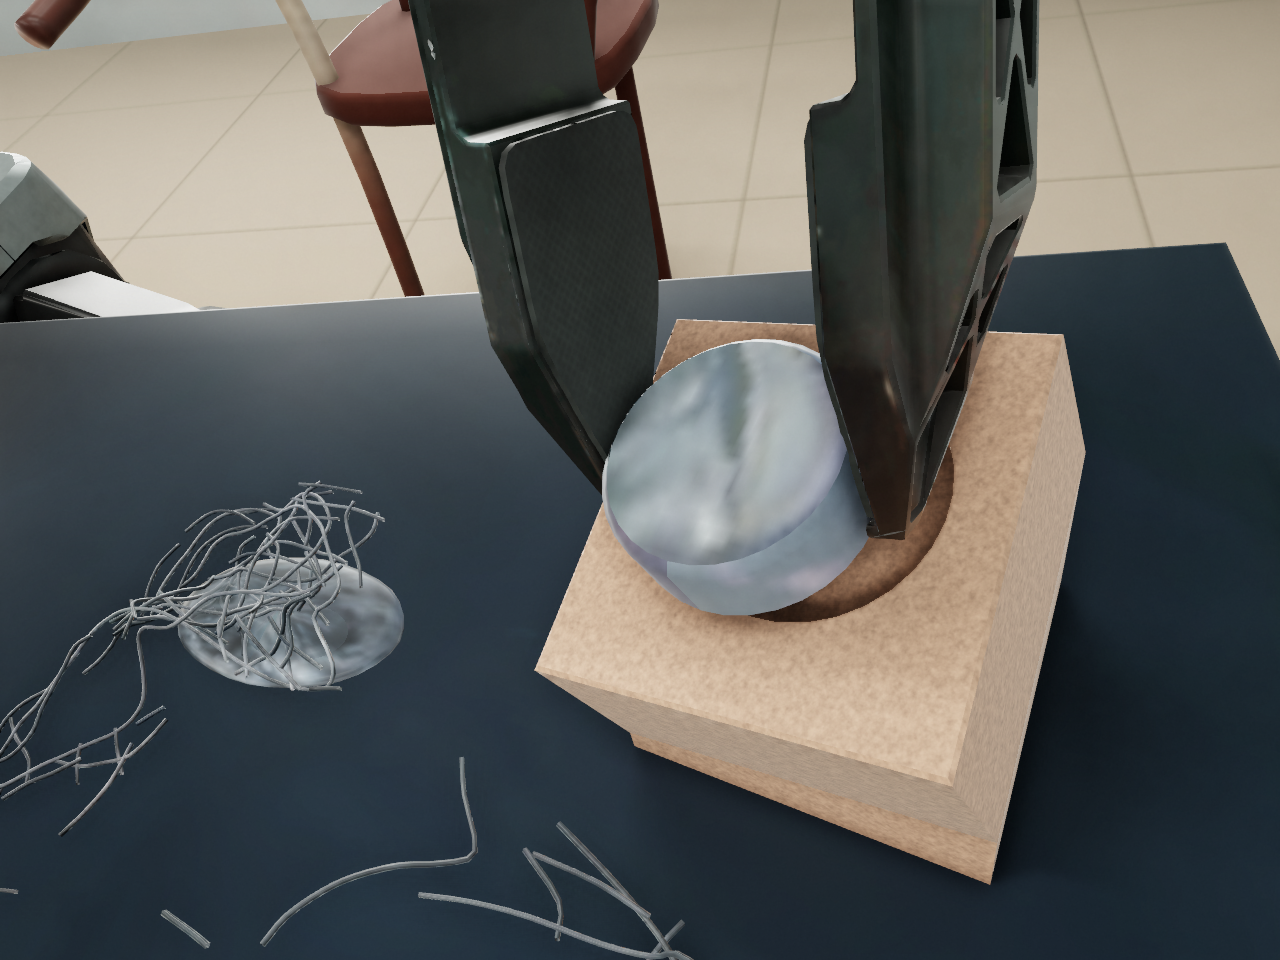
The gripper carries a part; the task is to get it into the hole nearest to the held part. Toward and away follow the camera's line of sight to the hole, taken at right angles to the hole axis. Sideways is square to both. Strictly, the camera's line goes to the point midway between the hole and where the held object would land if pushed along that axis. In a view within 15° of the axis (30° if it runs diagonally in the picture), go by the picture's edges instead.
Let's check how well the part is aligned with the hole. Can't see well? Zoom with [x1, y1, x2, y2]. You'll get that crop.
[470, 230, 1020, 780]
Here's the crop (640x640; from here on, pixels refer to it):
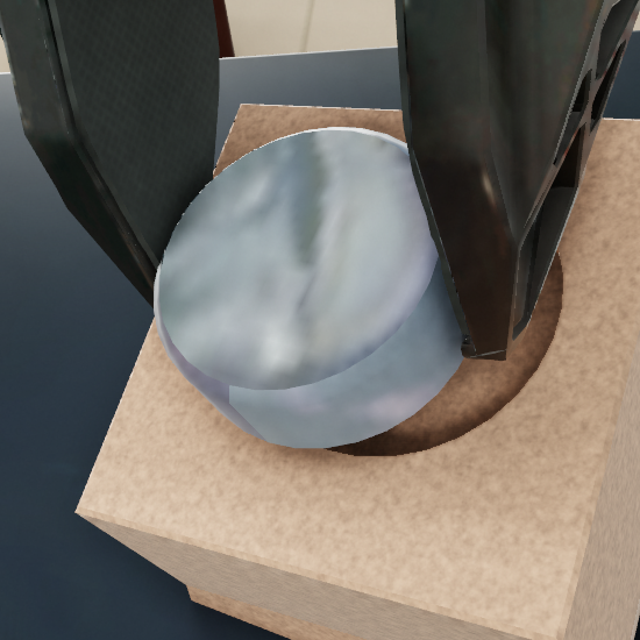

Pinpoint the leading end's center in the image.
(334, 309)

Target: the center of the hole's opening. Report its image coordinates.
(392, 300)

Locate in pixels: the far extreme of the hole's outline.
(317, 195)

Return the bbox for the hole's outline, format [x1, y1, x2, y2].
[239, 160, 562, 456]

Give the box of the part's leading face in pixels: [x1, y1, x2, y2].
[197, 182, 485, 451]

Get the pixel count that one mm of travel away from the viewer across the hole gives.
6.9

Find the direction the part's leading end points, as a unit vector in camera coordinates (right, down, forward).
[0.43, 0.49, 0.76]

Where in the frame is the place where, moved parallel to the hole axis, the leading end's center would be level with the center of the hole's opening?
(343, 322)

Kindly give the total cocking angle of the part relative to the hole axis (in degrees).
0.9°
